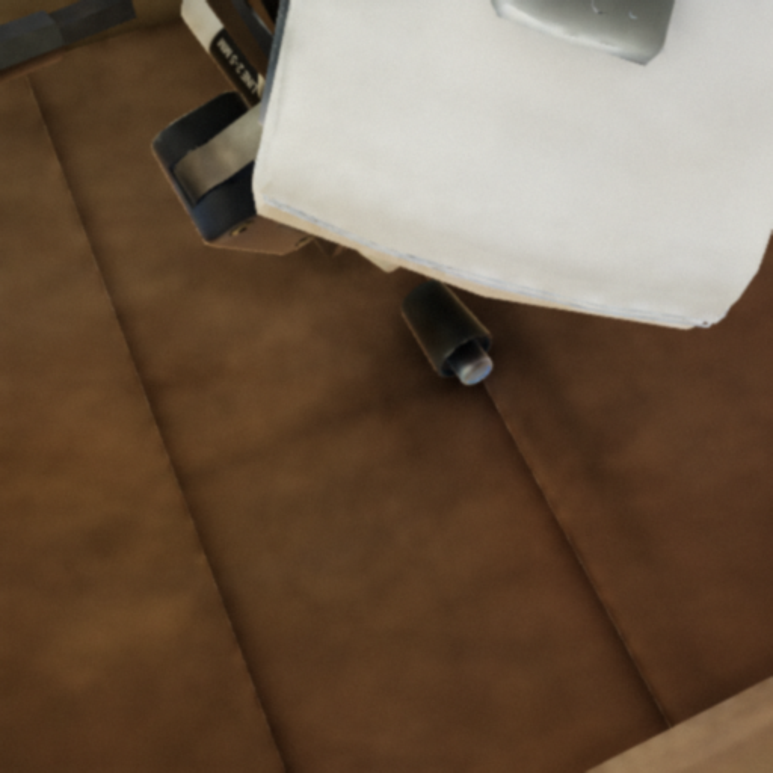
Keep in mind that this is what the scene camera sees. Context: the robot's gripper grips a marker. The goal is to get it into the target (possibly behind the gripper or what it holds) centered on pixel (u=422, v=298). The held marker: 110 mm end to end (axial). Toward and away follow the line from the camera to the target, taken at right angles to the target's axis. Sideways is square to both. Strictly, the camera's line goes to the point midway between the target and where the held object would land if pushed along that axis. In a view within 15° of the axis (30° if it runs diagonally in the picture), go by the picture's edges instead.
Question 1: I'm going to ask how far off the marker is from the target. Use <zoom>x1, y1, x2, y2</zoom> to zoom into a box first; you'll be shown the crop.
<zoom>350, 220, 510, 380</zoom>
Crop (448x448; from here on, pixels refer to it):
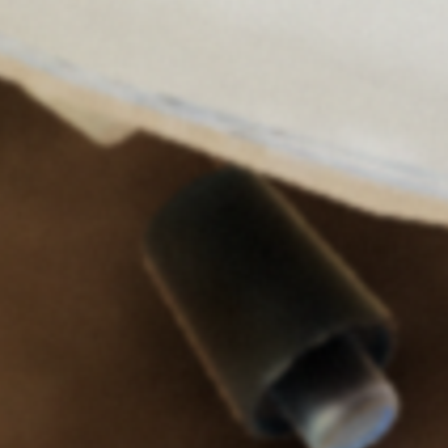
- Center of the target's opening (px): (202, 217)
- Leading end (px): (130, 121)
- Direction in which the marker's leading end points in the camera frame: [0.56, 0.80, -0.21]
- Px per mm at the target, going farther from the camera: 4.4
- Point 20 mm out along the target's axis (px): (104, 86)
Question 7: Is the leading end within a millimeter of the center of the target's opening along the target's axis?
No
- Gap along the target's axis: 14.4 mm
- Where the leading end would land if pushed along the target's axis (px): (201, 217)
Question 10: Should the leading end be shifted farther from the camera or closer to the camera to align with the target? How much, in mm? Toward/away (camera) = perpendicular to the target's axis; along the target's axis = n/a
Farther, 0.2 mm
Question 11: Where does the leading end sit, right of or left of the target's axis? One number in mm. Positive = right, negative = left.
0.0
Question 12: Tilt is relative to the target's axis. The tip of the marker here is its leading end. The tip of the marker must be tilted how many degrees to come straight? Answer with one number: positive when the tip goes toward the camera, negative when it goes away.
+13°
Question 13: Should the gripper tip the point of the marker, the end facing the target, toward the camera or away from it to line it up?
Toward the camera
